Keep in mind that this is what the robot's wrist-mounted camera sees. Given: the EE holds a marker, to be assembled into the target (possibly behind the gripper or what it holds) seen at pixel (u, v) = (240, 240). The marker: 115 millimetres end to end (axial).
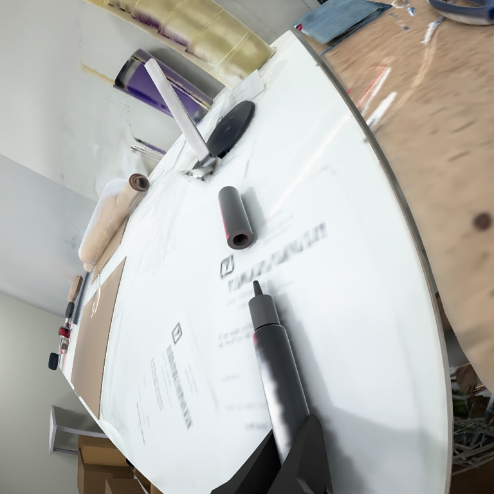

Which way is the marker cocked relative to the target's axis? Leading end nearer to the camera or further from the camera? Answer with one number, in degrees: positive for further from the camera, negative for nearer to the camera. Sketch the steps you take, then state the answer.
If it were straight, the marker would be seen about 55° from end-on
It's seen about 52° from end-on
Its tail end leans 55 - 52 = 3° nearer to the camera, so its leading end points further from the camera
Final answer: +3
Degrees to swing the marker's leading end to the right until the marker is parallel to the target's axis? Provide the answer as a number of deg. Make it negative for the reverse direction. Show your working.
Leading end at [255, 281]
50 mm back along its center line: [280, 378]
If it were straight, that would be at [283, 379]
The difference has a component of 3.0 px to the left
At about 2.58 px/mm, that's 3.0 / 2.58 = 1.2 mm
Its tail end leans asin(1.2 / 50) = 1° that way, so its leading end points to the right
Final answer: -1
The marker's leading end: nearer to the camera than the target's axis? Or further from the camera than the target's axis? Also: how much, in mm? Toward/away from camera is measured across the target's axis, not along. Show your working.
Leading end at [255, 281], target at [240, 240]
Gap along the axis ≈ 28.8 mm
Pushed straight in, it lands at [244, 241]
Its miss has a component of 2.5 px further from the camera
Scale that way ≈ 1.25 px/mm
Offset = 2.5 / 1.25 = 2.0 mm
Final answer: further, 2.0 mm
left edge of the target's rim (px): [232, 242]
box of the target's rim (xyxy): [232, 234, 248, 245]
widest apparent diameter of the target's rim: 16 px
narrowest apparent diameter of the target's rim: 11 px
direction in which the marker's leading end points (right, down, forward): [-0.17, -0.67, 0.72]
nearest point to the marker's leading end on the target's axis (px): [251, 280]
